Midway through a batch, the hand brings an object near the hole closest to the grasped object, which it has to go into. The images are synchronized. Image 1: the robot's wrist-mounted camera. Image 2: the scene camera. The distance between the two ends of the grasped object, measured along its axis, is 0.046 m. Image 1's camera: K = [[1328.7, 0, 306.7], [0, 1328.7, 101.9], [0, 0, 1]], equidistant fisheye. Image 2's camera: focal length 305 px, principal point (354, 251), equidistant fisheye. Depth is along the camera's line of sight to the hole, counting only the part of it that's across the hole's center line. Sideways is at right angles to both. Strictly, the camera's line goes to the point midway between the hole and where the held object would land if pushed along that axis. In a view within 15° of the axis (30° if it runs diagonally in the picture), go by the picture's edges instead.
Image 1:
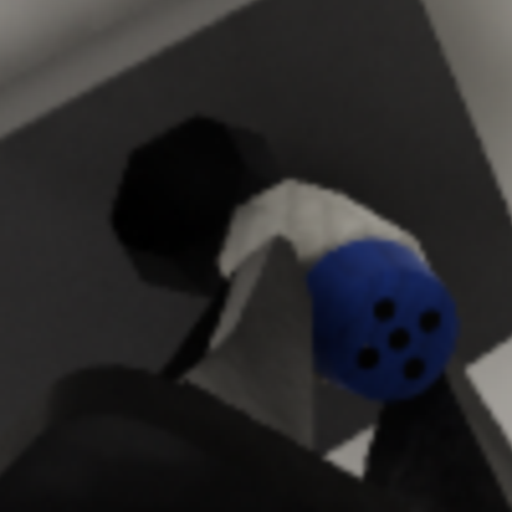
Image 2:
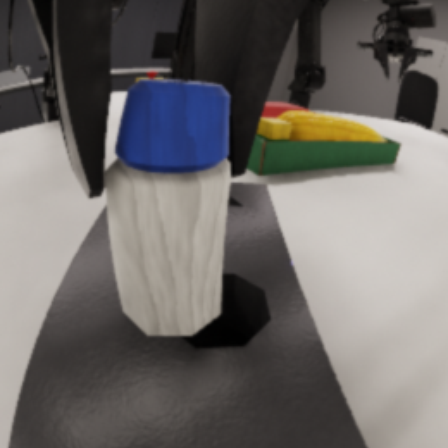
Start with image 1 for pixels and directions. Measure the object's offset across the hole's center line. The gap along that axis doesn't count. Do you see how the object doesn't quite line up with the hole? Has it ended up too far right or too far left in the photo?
It's ended up too far right.

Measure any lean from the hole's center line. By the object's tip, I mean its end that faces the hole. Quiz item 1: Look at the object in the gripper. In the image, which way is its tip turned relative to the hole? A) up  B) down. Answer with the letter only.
B

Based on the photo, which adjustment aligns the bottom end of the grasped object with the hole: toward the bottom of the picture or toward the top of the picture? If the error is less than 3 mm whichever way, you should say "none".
Up

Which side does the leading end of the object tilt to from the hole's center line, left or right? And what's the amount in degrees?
3° right

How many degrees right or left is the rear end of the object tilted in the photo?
3° left.
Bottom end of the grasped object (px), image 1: (289, 252)
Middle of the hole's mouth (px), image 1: (202, 208)
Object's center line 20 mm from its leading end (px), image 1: (331, 285)
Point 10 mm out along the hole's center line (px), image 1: (220, 223)
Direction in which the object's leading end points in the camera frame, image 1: [-0.31, -0.13, 0.94]
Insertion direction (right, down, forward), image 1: [-0.35, -0.16, 0.92]
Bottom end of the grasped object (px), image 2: (173, 304)
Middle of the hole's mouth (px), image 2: (217, 306)
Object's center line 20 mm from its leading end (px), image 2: (168, 223)
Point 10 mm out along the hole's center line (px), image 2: (215, 276)
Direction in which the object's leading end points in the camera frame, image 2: [-0.28, 0.84, 0.46]
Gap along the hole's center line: 9 mm
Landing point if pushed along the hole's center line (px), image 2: (178, 329)
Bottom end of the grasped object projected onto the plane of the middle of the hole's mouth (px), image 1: (271, 238)

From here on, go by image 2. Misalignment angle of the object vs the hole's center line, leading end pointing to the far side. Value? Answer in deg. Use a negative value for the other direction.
-1

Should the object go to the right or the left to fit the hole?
It should go to the right.

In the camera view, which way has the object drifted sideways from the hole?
To the left

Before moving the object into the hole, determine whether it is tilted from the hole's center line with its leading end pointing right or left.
Left

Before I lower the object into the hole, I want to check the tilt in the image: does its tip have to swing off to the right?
Yes
